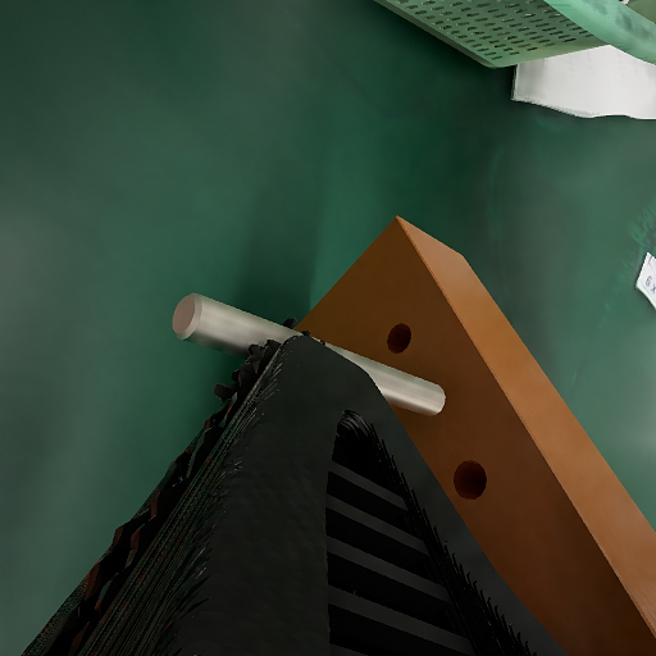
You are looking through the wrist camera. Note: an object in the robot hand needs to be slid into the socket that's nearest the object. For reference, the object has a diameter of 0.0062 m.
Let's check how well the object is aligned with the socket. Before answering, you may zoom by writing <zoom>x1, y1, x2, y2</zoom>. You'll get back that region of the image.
<zoom>330, 260, 610, 540</zoom>
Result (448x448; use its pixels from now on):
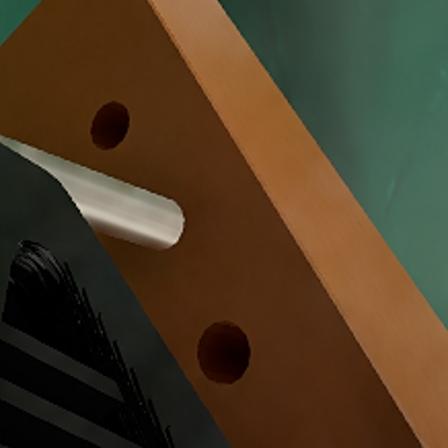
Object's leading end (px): [164, 225]
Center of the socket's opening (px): [223, 352]
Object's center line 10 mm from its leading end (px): [113, 207]
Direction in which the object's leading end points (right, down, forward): [0.69, 0.28, 0.67]
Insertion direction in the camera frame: [0.74, 0.29, 0.61]
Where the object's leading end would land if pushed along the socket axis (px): [246, 252]
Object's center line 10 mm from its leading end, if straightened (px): [108, 206]
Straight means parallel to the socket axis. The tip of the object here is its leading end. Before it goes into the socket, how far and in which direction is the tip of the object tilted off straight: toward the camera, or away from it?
4° away from the camera
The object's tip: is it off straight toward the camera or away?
Away, by 4°.
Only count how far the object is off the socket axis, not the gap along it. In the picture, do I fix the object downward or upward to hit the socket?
Fix it downward in the picture.
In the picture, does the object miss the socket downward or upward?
It misses upward in the picture.
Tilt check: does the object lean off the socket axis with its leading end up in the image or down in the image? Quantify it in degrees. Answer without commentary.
0 degrees
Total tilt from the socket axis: 4 degrees
